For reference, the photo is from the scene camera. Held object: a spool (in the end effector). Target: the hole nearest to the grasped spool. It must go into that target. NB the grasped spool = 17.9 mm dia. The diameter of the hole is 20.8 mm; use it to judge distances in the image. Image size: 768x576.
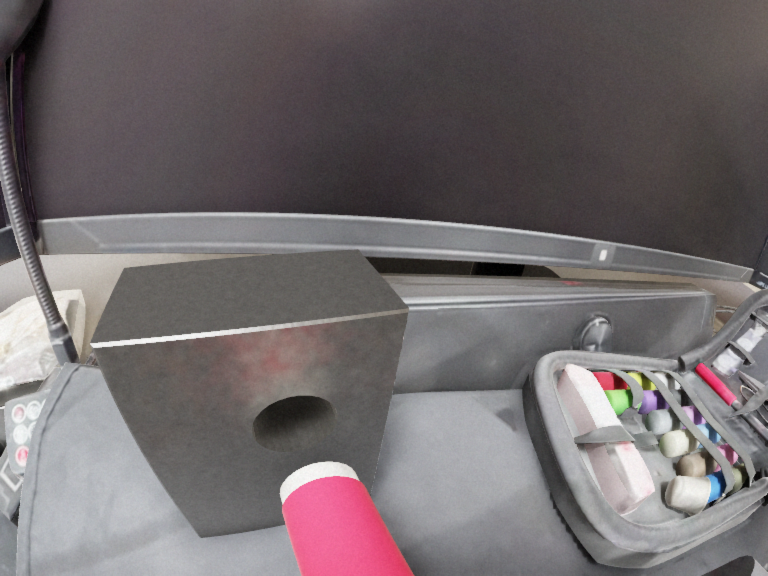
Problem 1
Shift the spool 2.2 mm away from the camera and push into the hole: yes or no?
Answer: No. That move goes the wrong way. Tilt the spool's back end 9° away from the camera, pivoting on its leading end. Move the spool 2.2 mm towards the camera. Then push it straight in.

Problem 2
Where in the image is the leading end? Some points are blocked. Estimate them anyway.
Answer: (318, 486)

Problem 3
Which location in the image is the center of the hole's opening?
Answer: (295, 426)

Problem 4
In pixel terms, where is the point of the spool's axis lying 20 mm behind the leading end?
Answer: (351, 565)

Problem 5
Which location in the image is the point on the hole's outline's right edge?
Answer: (337, 414)

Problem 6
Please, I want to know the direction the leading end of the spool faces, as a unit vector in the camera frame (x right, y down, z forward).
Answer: [-0.40, -0.33, 0.85]

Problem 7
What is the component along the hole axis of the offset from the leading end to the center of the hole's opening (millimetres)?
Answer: 16.0 mm

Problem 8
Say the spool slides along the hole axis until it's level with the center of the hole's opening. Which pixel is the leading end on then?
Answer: (299, 430)
